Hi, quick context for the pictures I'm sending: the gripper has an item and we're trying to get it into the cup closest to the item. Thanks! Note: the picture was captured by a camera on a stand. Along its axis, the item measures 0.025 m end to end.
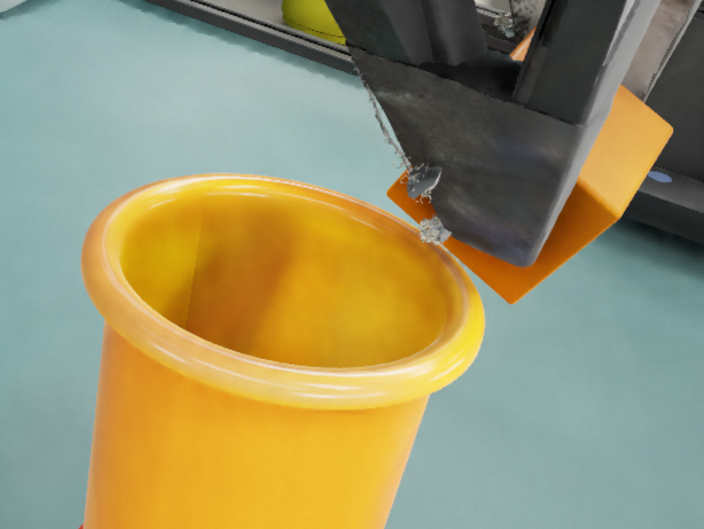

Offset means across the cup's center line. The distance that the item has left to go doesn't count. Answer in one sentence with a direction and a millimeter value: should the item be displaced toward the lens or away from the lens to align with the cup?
It should be displaced 17.6 mm toward the lens.
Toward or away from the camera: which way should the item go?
Toward the camera
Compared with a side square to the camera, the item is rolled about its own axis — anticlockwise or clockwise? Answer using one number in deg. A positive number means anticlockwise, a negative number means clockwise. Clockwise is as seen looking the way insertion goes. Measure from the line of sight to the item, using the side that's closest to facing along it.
5
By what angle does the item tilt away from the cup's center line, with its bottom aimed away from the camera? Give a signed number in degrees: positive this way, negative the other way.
22
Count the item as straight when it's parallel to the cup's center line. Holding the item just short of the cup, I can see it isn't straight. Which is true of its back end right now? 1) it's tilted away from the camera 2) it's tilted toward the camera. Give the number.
2
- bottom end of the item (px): (479, 208)
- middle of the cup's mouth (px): (284, 260)
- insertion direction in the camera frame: [-0.15, 0.88, 0.44]
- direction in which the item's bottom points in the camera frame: [-0.37, 0.55, 0.75]
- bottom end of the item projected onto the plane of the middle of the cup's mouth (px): (466, 252)
